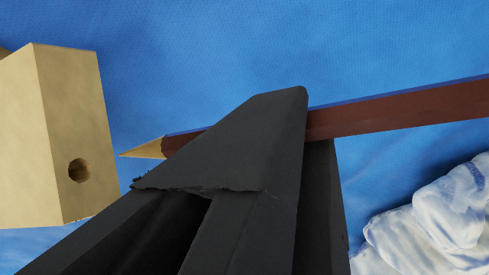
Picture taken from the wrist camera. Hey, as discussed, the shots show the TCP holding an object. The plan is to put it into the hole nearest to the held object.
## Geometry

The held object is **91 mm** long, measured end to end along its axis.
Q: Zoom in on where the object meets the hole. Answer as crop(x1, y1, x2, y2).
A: crop(30, 100, 190, 260)
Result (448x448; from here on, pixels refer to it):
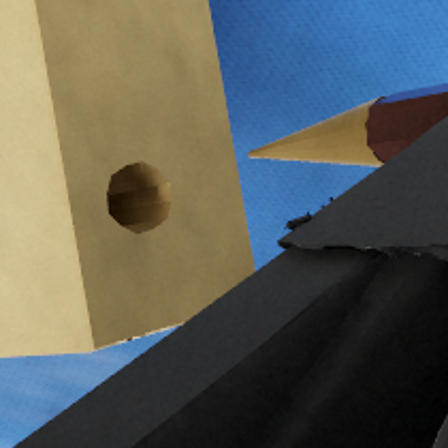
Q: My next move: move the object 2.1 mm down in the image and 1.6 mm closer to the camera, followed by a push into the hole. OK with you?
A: Yes. It's already straight, so go ahead.
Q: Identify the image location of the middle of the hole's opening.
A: x=140, y=197
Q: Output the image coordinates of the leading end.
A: x=250, y=154
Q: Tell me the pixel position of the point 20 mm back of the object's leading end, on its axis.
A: x=391, y=131
